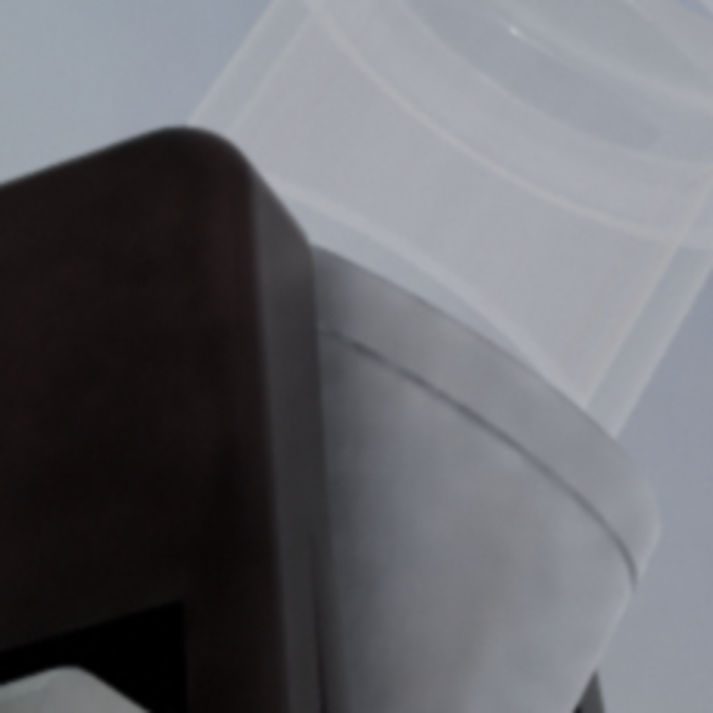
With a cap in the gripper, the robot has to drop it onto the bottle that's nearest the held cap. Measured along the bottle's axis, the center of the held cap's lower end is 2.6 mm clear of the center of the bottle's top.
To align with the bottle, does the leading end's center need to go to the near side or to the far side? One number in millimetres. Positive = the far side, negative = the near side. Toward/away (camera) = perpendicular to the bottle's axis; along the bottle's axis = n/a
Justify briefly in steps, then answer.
Leading end at (344, 373), bottle at (367, 324)
Gap along the axis ≈ 2.6 mm
Pushed straight on, it lands at (371, 329)
Its miss has a component of 1.9 px to the far side
Scale that way ≈ 6.17 px/mm
Offset = 1.9 / 6.17 = 0.3 mm
=> -0.3
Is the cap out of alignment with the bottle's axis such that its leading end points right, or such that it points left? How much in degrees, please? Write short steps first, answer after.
Leading end at (344, 373)
10 mm back along its center line: (247, 562)
If it were straight, that would be at (231, 552)
The difference has a component of 18.6 px right
At about 21.94 px/mm, that's 18.6 / 21.94 = 0.8 mm
Its rear end leans asin(0.8 / 10) = 5° that way, so its leading end points left
=> left, 5°
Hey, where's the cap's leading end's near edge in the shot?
(401, 284)
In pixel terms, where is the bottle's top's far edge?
(329, 385)
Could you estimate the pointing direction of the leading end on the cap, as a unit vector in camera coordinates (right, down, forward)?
[0.46, -0.79, 0.40]
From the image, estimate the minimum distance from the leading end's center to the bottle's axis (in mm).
0.4 mm
